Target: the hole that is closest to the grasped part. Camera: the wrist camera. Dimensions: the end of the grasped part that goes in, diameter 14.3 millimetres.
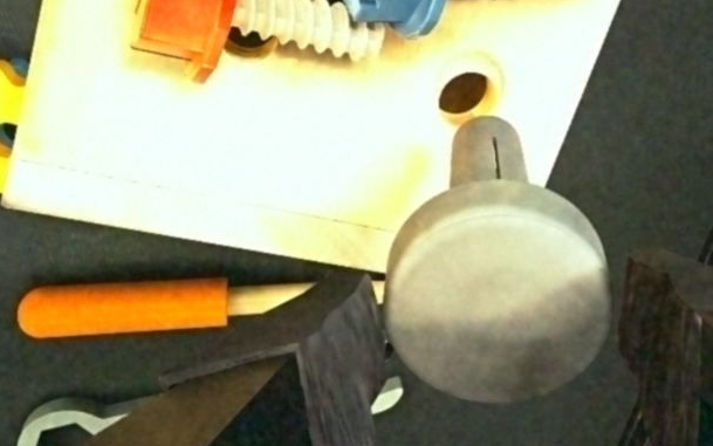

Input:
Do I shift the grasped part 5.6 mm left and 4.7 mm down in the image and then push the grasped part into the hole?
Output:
Not yet. That move goes the wrong way. Swing the grasped part's back end 13 degrees right, pivoting on its leading end. Move the grasped part 5.6 mm right and 4.7 mm down in the image. Then slide it straight in.
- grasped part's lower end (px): [486, 146]
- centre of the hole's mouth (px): [469, 101]
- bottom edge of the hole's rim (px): [469, 130]
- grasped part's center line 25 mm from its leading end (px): [490, 208]
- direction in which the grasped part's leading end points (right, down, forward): [-0.01, -0.38, 0.93]
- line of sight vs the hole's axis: 25 degrees

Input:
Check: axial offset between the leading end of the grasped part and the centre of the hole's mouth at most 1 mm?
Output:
no
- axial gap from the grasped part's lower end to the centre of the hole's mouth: 36.9 mm
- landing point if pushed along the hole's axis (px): [446, 86]
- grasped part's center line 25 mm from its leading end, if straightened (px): [523, 204]
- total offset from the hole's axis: 7.3 mm
